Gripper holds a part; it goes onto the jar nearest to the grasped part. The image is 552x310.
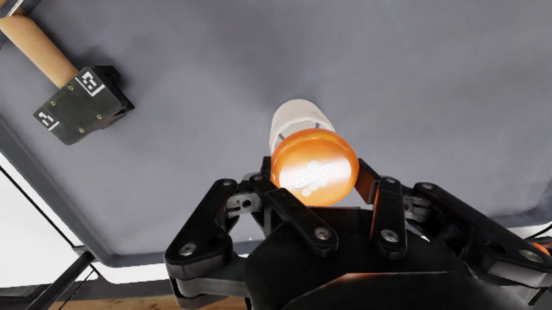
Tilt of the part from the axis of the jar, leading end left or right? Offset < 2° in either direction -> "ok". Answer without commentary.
ok
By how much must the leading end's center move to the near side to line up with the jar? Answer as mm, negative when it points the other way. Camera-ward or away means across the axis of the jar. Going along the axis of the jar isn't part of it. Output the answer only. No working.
4.8
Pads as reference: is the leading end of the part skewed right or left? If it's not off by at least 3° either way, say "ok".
ok
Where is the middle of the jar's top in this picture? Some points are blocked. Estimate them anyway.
(304, 150)
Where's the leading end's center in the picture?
(311, 167)
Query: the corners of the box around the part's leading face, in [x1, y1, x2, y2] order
[269, 128, 354, 200]
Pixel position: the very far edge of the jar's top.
(312, 177)
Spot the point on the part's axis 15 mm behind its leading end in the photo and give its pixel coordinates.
(314, 177)
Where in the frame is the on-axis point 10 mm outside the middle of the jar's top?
(306, 155)
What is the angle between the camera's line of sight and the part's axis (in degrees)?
32°
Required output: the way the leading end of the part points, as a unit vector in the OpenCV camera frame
[0.00, -0.45, 0.89]
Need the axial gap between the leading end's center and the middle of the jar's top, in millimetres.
26.7 mm
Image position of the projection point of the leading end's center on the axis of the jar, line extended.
(308, 163)
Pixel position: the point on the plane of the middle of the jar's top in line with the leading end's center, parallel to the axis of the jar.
(307, 154)
